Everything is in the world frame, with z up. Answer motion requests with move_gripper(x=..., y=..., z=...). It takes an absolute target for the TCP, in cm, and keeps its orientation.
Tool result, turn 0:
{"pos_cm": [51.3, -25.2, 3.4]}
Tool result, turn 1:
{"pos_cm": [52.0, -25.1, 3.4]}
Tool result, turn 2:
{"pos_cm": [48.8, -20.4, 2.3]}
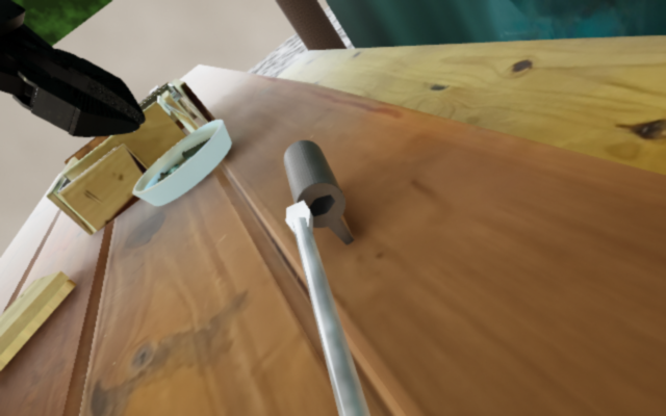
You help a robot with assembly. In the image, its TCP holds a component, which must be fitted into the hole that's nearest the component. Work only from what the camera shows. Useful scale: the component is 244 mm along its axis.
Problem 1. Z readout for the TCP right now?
2.3 cm

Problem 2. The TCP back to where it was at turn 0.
move_gripper(x=51.3, y=-25.2, z=3.4)
